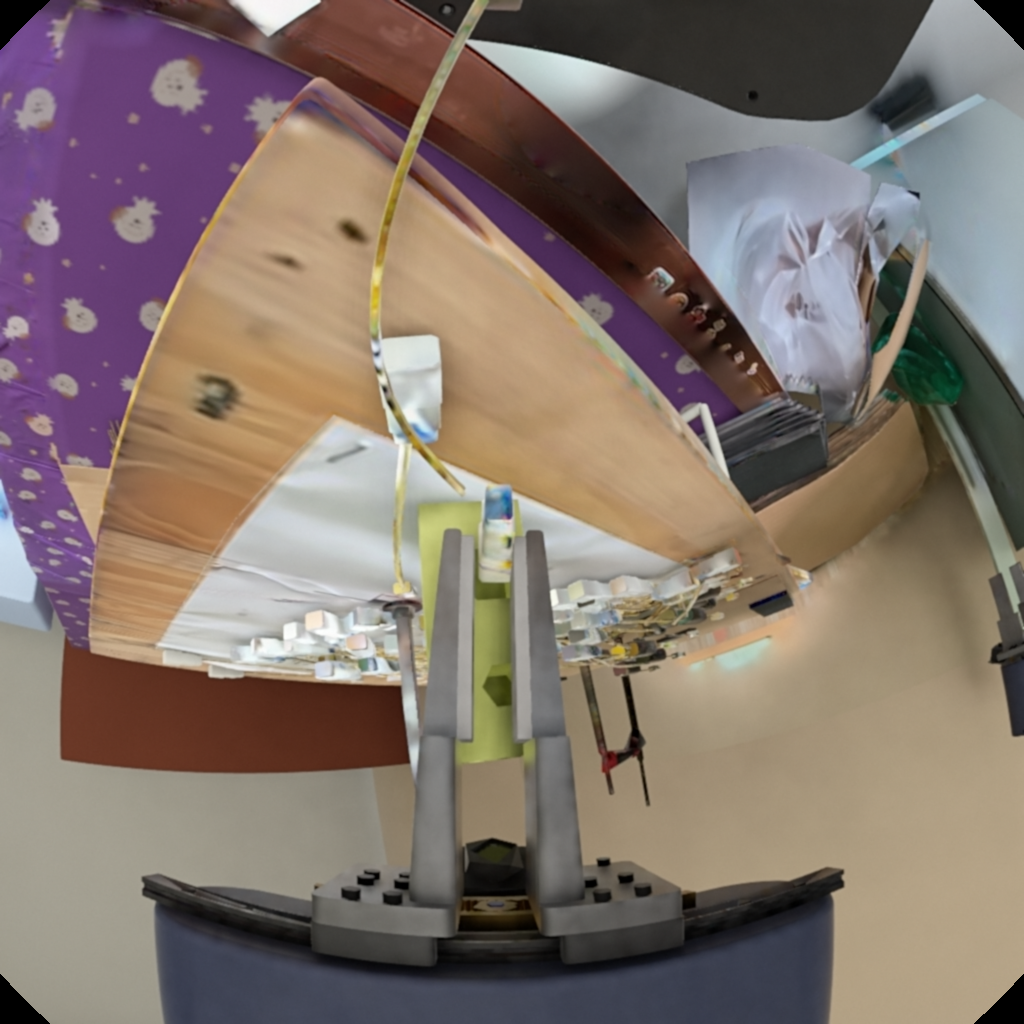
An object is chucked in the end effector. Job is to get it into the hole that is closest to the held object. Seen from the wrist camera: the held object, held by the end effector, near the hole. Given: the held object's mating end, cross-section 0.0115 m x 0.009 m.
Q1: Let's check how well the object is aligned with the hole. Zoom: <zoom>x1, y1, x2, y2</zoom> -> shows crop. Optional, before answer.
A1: <zoom>410, 440, 580, 610</zoom>
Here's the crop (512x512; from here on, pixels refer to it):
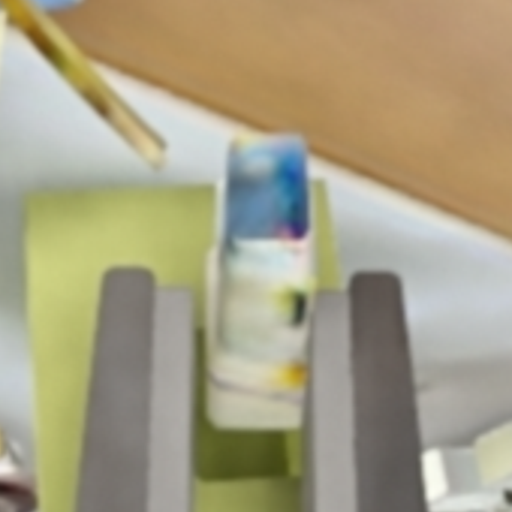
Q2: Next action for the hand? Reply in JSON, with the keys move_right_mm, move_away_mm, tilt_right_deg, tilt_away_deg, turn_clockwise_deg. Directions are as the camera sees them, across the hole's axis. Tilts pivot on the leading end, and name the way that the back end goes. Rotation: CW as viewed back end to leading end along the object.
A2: {"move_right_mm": 0.1, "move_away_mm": 0.0, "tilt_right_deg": 5, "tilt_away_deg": -4, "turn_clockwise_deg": -6}
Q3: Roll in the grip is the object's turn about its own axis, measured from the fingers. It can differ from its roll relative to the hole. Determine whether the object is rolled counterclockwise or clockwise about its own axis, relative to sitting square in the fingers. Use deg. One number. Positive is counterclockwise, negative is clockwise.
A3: 1
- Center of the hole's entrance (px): (249, 400)
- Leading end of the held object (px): (255, 374)
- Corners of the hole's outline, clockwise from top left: (173, 329), (307, 321), (328, 473), (188, 484)
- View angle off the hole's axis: 21°
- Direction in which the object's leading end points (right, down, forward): [-0.06, 0.55, 0.83]
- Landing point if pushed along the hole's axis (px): (248, 400)
